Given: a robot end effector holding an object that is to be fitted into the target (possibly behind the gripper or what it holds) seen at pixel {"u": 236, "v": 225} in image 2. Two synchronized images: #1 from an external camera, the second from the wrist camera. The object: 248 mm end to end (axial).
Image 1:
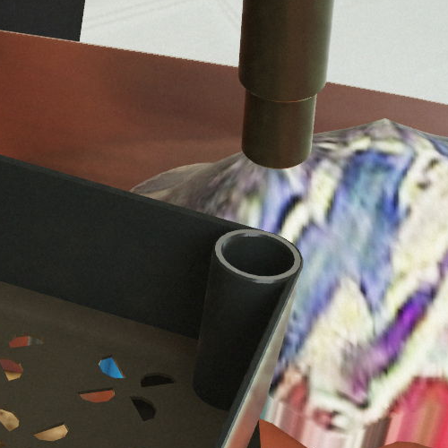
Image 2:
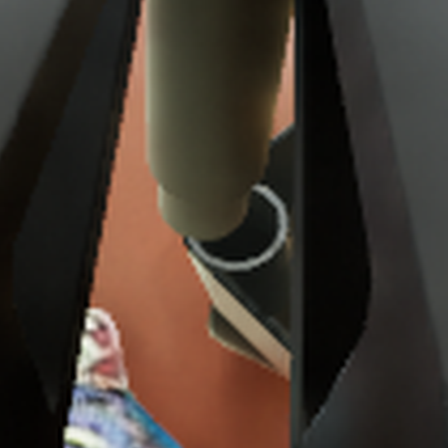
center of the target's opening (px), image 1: (257, 254)
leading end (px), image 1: (276, 149)
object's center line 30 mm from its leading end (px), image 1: (286, 19)
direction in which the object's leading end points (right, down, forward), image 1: [-0.05, 0.76, 0.65]
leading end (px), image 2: (202, 203)
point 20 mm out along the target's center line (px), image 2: (224, 179)
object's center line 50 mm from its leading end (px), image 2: (217, 34)
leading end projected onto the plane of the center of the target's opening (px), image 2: (217, 249)
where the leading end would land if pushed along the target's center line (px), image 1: (257, 238)

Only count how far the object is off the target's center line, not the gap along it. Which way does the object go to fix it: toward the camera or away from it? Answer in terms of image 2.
Away from the camera, 3.8 mm.

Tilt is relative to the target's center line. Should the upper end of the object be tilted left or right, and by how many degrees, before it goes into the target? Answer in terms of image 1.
Right, 6 degrees

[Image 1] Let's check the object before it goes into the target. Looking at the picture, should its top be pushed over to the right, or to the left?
Right

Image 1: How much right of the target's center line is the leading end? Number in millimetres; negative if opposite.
-0.7

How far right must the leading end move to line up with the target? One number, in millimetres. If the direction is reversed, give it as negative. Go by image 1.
0.7
